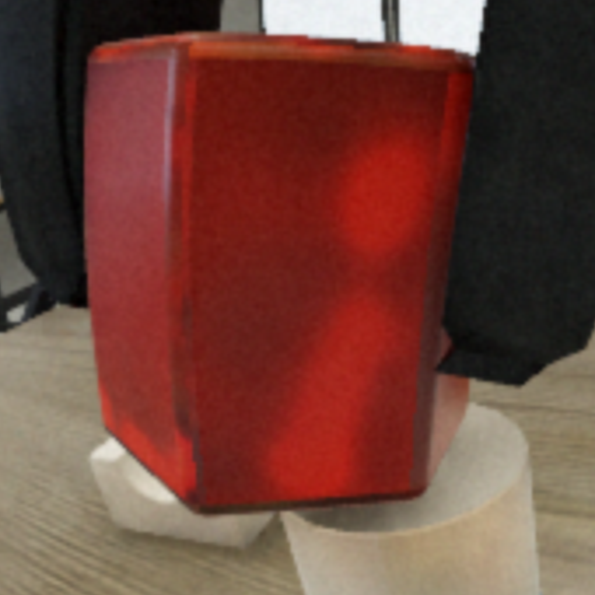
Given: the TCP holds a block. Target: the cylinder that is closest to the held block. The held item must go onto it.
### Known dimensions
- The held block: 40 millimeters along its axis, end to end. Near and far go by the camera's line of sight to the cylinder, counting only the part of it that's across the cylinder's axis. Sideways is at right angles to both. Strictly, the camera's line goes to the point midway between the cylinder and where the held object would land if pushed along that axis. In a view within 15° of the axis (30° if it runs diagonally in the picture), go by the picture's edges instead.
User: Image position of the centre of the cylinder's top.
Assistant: (398, 454)
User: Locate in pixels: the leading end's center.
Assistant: (288, 425)
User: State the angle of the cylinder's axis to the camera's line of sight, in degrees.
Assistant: 61°
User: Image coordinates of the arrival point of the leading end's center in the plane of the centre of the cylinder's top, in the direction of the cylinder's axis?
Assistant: (296, 459)
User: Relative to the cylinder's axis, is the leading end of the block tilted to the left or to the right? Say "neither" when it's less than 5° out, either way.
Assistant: left
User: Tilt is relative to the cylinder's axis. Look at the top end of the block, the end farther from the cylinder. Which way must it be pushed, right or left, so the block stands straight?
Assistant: Left
